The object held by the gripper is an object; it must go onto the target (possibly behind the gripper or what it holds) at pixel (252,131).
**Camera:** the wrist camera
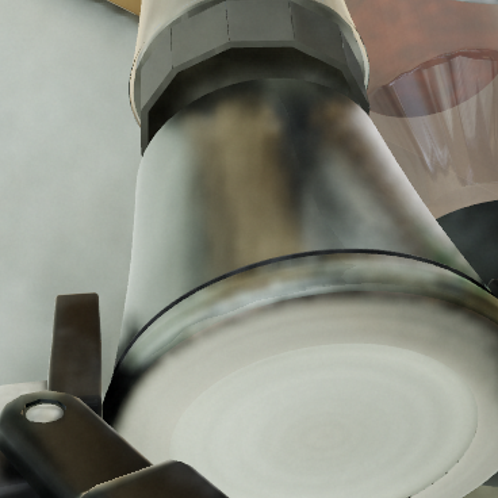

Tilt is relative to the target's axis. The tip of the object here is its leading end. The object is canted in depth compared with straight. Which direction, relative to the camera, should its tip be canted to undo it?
Toward the camera
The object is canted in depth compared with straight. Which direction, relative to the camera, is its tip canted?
Away from the camera
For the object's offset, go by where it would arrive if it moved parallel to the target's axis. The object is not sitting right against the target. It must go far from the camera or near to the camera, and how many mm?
Near to the camera, by 8.2 mm.
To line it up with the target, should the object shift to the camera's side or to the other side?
the camera's side
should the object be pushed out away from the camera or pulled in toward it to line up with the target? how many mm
pulled in toward the camera, 8.2 mm
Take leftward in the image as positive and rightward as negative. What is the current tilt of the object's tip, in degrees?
4°
